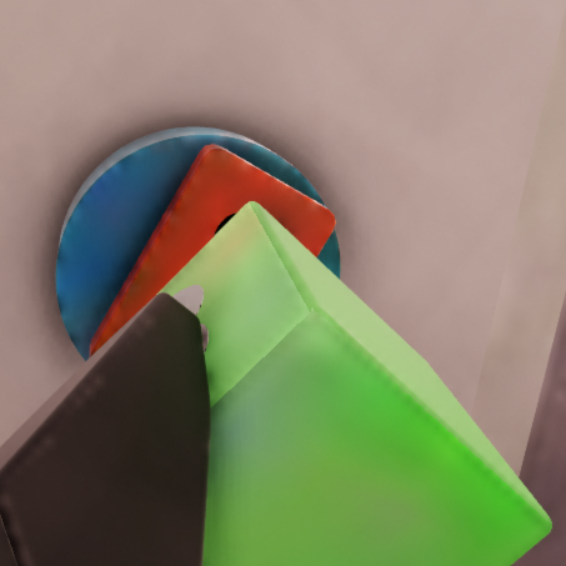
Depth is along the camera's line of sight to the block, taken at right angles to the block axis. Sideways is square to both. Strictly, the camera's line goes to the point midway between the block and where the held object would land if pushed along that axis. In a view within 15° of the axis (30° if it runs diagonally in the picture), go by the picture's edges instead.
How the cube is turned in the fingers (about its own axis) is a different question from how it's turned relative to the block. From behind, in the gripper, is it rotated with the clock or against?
with

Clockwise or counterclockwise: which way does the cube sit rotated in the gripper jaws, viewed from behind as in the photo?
Clockwise

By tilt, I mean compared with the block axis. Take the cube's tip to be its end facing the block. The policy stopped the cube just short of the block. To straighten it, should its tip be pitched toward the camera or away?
Its tip should be pitched away from the camera.

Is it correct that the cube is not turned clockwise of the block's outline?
No

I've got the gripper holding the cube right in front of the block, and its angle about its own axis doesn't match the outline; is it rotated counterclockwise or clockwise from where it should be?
It's rotated 13° clockwise from where it should be.

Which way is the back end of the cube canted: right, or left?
It's canted left.

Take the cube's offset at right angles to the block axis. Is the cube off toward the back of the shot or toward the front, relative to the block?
Toward the front
